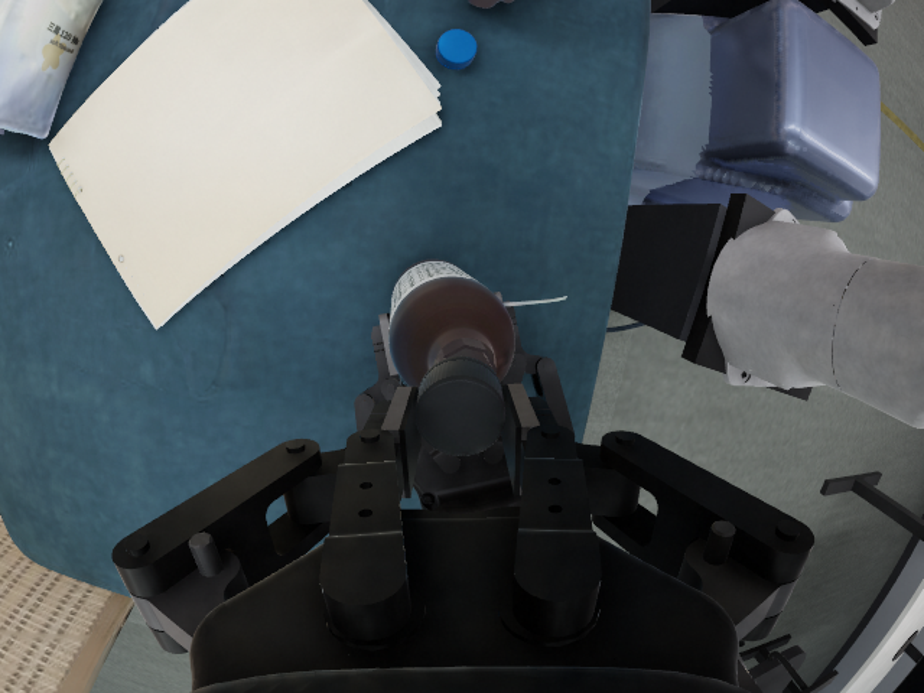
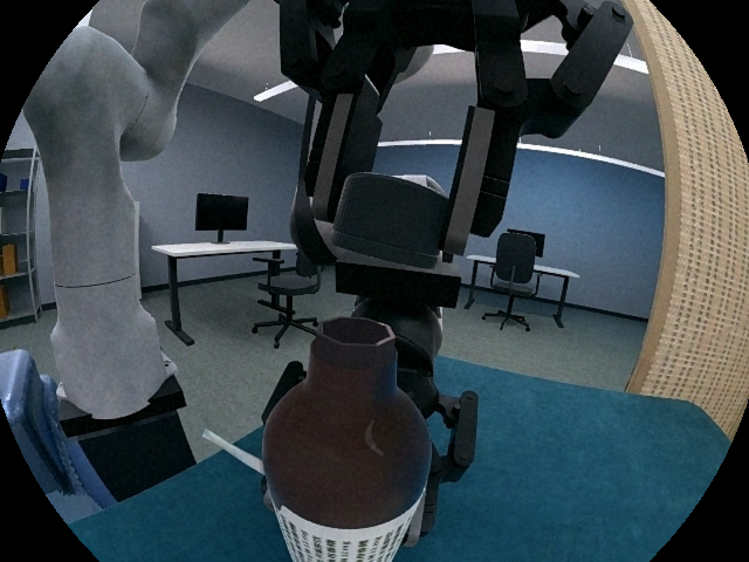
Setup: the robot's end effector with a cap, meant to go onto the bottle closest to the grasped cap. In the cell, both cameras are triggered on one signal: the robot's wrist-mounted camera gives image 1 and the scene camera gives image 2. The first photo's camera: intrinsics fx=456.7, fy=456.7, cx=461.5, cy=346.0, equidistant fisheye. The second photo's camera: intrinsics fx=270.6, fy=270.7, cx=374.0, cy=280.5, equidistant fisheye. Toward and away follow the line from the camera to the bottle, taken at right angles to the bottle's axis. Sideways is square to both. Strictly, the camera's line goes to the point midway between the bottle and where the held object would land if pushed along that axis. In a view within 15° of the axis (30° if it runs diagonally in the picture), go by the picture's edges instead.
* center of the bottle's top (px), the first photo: [468, 373]
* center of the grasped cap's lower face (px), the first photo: [460, 395]
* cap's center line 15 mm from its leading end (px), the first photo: [460, 414]
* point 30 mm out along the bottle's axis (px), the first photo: [481, 400]
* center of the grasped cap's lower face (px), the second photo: [382, 254]
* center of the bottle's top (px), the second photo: [354, 329]
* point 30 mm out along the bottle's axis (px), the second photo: [363, 227]
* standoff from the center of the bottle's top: 0.0232 m
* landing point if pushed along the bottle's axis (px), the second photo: [374, 333]
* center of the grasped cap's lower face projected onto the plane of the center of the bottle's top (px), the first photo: [452, 374]
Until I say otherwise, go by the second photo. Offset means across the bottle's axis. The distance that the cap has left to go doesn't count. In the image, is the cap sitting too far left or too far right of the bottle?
Right
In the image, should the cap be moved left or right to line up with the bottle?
Left
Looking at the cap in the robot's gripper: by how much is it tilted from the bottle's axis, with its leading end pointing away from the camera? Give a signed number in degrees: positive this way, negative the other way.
0
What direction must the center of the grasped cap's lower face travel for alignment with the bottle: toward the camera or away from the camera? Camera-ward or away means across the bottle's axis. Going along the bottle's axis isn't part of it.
away
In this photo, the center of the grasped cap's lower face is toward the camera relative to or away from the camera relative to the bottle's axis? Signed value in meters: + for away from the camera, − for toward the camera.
-0.0022
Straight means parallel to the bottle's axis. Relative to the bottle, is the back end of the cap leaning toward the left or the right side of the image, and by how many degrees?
Toward the right side, 9 degrees
